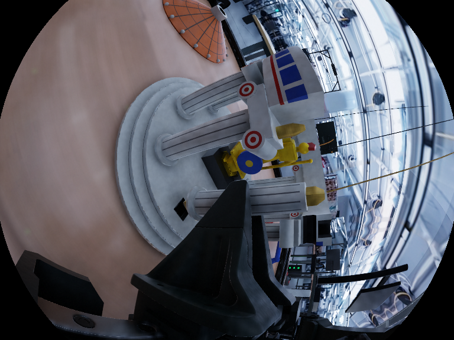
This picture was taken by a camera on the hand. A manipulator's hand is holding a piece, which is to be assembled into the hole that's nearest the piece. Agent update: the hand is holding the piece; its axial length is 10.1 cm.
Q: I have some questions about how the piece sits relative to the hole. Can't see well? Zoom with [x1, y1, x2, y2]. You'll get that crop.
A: [150, 150, 250, 250]
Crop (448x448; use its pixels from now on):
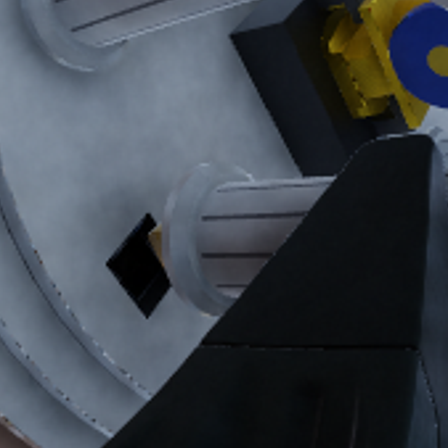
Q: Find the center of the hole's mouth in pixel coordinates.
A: (147, 265)
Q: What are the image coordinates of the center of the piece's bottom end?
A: (165, 240)
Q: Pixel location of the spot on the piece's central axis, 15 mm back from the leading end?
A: (226, 239)
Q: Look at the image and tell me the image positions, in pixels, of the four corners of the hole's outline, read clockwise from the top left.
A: (148, 214), (183, 266), (147, 316), (108, 264)
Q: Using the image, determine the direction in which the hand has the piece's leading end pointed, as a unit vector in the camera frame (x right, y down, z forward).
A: [-0.84, 0.14, 0.52]
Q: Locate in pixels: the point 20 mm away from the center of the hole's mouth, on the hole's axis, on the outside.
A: (222, 267)
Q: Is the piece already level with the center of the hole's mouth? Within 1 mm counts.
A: No
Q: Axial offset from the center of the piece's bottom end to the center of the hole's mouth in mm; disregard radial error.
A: 9.8 mm
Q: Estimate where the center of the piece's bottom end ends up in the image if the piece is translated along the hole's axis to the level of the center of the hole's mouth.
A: (131, 240)
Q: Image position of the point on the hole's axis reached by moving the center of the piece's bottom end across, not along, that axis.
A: (182, 266)
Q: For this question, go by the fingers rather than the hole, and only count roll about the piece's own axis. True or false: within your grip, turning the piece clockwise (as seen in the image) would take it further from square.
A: True
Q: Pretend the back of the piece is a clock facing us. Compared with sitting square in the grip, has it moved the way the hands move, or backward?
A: It has moved the way the hands move, 29.3°.
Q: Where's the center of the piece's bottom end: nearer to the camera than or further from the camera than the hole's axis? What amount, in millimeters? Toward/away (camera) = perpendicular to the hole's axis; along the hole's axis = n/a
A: Nearer, 4.4 mm
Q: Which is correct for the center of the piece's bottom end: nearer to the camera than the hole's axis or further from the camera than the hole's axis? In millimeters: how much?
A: Nearer, 4.4 mm
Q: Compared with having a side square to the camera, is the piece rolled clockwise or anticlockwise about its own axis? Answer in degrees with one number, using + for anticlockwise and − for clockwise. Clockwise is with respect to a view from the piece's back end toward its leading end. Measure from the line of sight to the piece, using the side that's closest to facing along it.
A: 33.5
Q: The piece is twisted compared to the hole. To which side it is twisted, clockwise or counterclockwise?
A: Clockwise
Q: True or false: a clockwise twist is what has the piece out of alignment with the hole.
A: True
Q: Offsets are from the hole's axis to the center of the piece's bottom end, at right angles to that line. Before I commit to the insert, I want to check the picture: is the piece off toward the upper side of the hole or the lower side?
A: It's off toward the upper side in the picture.
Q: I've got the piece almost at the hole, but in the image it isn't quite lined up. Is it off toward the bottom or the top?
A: top
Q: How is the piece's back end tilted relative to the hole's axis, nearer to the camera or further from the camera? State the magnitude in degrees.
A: Nearer, 0.2 degrees
